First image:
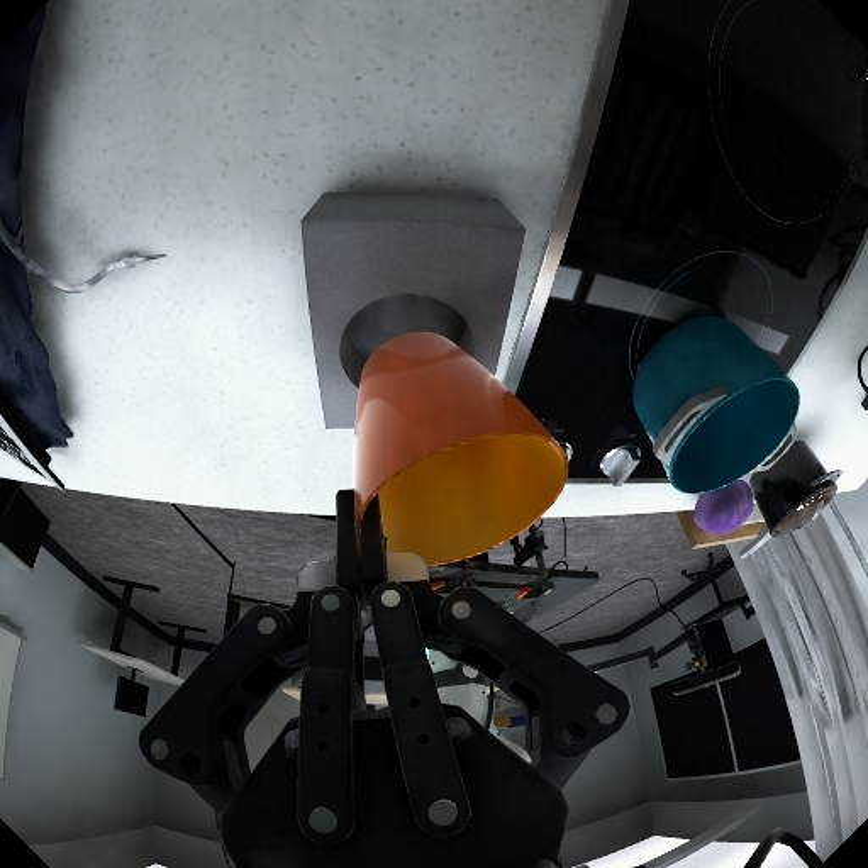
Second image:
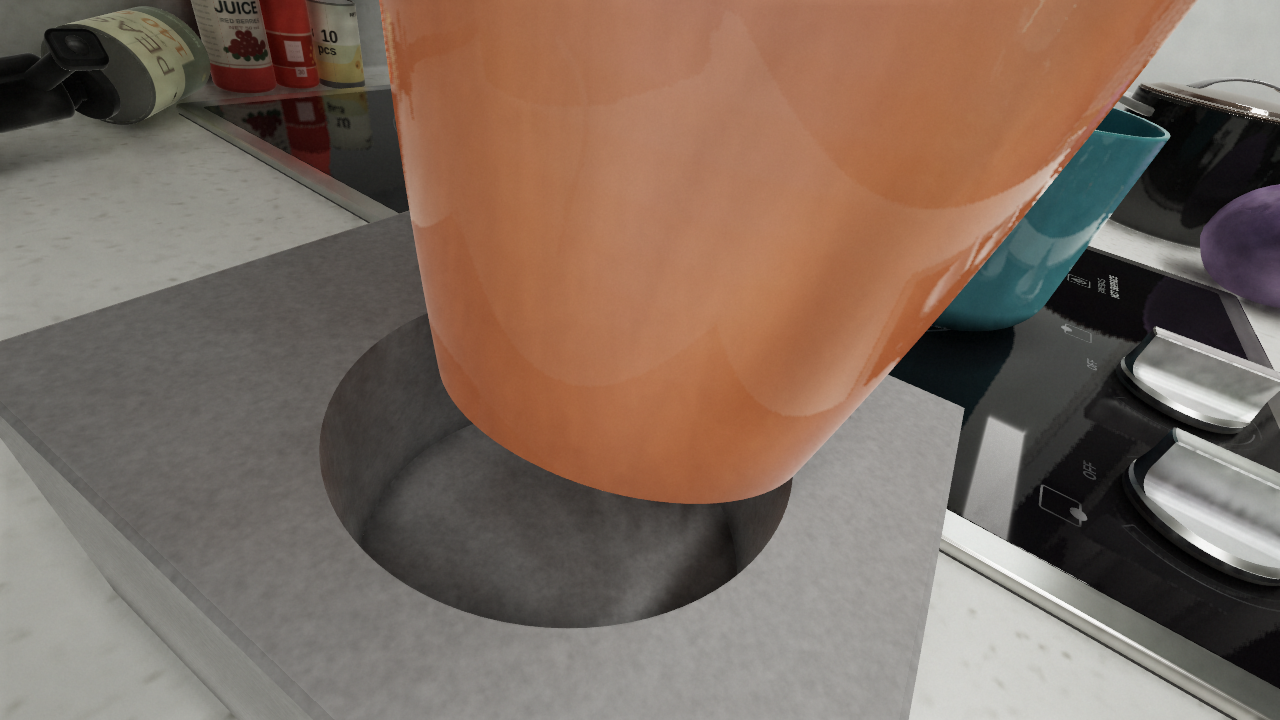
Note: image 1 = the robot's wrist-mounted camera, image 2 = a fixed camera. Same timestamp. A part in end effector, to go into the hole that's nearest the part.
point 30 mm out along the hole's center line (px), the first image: [408, 395]
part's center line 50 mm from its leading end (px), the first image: [444, 452]
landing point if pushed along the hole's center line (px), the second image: [621, 420]

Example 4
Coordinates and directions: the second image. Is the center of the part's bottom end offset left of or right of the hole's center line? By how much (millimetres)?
right, 7.3 mm

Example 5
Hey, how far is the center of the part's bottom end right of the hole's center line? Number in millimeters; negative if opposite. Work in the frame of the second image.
7.3
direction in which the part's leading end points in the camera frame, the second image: [-0.26, 0.87, 0.42]
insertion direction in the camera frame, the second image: [-0.16, 0.79, 0.60]

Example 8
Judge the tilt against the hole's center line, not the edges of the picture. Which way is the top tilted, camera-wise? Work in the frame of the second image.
Away from the camera.

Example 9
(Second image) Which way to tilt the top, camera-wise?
Toward the camera.
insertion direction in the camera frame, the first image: [-0.07, -0.73, 0.68]

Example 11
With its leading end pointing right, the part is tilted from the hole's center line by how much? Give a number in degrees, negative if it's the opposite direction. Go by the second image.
-5

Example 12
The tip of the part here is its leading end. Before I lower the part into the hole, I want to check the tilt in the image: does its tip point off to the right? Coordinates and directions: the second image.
No
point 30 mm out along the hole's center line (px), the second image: [595, 215]
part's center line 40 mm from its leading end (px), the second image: [721, 65]

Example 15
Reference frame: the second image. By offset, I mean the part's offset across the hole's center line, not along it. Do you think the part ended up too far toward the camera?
Yes
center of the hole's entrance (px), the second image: [572, 407]
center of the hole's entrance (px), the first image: [407, 354]
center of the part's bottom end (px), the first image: [412, 375]
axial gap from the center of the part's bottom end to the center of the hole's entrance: 7.3 mm
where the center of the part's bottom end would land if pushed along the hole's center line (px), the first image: [411, 366]
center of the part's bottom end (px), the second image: [629, 382]
